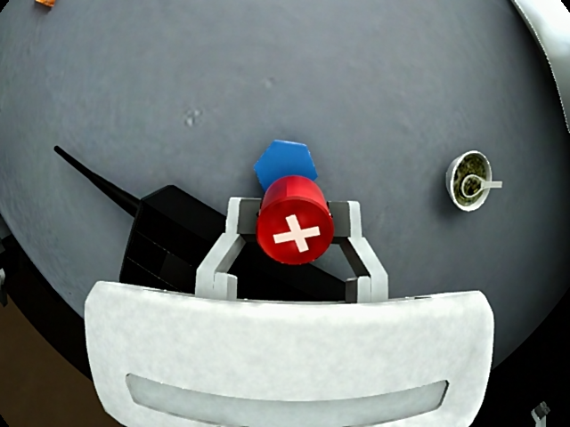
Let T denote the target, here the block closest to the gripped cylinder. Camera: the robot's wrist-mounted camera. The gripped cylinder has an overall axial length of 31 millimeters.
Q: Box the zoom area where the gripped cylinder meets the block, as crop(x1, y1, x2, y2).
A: crop(150, 80, 350, 280)
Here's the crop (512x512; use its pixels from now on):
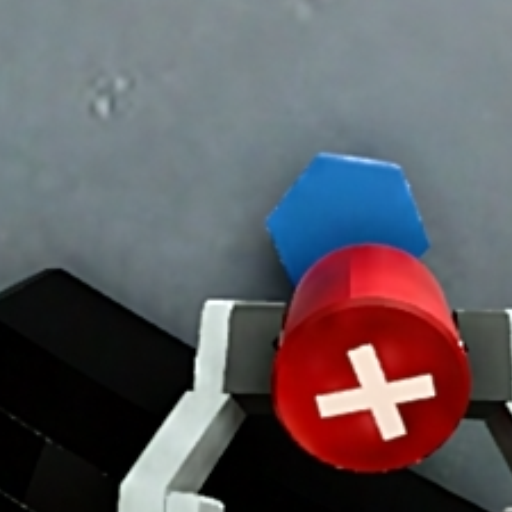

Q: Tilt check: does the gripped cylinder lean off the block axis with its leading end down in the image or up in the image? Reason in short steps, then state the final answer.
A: Leading end at (368, 319)
30 mm back along its center line: (371, 391)
If it were straight, that would be at (375, 375)
The difference has a component of 16.7 px down in the image
At about 6.06 px/mm, that's 16.7 / 6.06 = 2.8 mm
Its back end leans asin(2.8 / 30) = 5° that way, so its leading end points up in the image
So: Up

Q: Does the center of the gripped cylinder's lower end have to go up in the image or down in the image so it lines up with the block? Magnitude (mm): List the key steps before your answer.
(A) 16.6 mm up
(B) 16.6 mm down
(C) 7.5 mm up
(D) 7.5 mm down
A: Leading end at (368, 319), block at (348, 233)
Gap along the axis ≈ 2.9 mm
Pushed straight on, it lands at (367, 314)
Its miss has a component of 81.5 px down in the image
Scale that way ≈ 4.91 px/mm
Offset = 81.5 / 4.91 = 16.6 mm
So: A

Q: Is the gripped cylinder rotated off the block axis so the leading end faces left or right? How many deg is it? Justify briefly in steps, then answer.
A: Leading end at (368, 319)
30 mm back along its center line: (371, 391)
If it were straight, that would be at (375, 375)
The difference has a component of 3.8 px left
At about 6.56 px/mm, that's 3.8 / 6.56 = 0.6 mm
Its back end leans asin(0.6 / 30) = 1° that way, so its leading end points right
So: Right, 1 degree

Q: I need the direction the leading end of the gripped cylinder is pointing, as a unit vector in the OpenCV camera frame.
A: [0.02, -0.40, 0.91]
